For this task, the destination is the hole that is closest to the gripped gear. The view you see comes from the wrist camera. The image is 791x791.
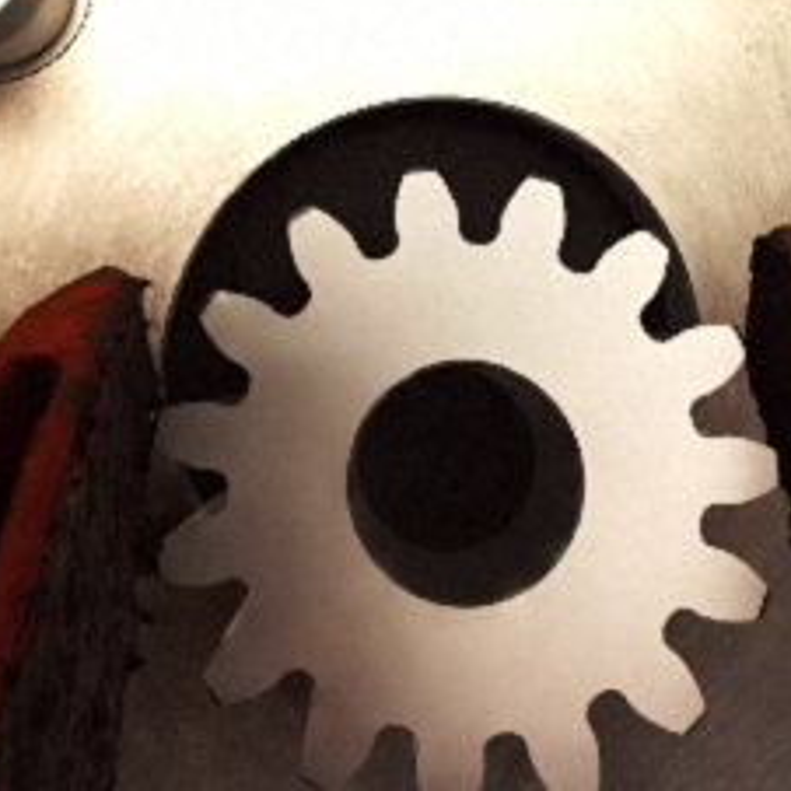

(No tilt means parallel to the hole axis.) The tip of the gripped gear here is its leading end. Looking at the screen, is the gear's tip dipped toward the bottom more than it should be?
Yes
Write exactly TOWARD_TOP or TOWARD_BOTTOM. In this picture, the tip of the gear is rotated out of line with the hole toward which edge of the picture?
TOWARD_BOTTOM
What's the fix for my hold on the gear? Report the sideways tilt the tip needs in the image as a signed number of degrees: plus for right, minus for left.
-9°
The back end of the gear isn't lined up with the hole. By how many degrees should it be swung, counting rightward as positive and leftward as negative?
+9°
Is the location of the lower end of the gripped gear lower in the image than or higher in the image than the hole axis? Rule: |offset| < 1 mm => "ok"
lower
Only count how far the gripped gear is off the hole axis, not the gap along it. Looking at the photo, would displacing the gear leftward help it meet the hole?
No
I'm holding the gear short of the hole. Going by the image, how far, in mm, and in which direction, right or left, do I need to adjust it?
2 mm, right
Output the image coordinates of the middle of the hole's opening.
x=441, y=373
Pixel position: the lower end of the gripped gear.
x=445, y=457
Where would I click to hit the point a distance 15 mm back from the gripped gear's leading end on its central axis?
x=456, y=470
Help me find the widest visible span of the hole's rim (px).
552
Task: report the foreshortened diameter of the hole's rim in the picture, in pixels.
524
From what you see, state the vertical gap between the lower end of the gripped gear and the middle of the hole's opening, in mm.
10
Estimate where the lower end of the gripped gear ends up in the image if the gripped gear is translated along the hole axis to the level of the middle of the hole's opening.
x=422, y=426
